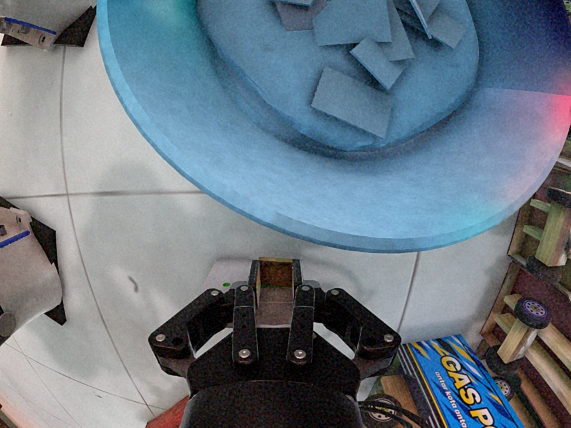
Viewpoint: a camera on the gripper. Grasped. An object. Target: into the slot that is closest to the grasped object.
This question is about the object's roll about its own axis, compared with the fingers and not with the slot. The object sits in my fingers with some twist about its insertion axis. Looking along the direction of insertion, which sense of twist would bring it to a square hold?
Counterclockwise
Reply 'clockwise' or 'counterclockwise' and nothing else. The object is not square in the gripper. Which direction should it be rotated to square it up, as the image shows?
counterclockwise
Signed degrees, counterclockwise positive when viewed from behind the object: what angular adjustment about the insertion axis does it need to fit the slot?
+5.9
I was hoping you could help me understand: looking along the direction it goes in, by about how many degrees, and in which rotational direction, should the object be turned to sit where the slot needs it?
5.9° counterclockwise
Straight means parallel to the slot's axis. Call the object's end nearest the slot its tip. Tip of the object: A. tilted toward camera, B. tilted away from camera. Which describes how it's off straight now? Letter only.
B
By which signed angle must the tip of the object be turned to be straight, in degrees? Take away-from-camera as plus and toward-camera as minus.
-3.9°
